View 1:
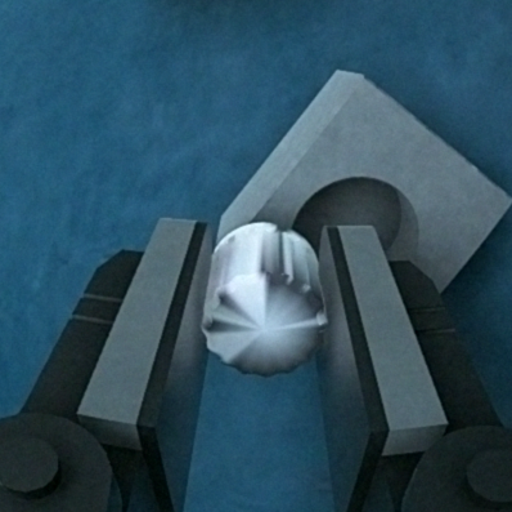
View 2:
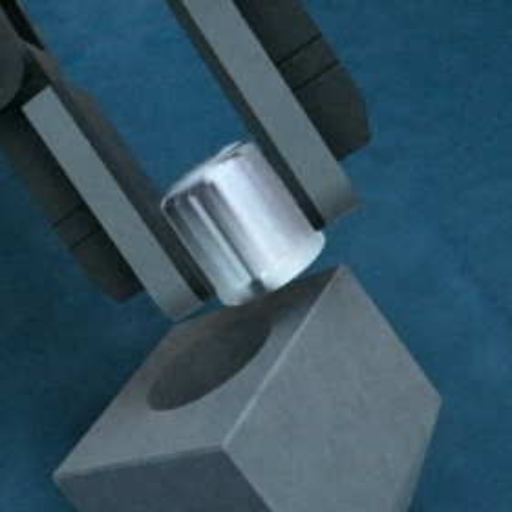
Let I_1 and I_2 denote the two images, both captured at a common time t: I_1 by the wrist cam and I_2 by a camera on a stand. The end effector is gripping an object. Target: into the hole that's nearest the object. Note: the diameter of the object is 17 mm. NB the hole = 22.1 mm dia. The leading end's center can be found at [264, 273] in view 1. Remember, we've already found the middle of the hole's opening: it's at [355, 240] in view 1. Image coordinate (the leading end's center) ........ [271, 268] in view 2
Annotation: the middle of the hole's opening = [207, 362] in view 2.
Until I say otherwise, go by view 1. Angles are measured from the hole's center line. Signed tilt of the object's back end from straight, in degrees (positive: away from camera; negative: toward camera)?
-2.1°
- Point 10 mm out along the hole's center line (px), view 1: [368, 264]
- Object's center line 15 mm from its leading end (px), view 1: [264, 319]
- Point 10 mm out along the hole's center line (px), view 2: [167, 311]
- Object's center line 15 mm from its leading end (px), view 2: [213, 187]
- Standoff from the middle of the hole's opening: 5.6 mm
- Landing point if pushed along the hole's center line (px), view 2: [293, 298]
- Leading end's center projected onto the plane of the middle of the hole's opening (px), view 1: [263, 259]
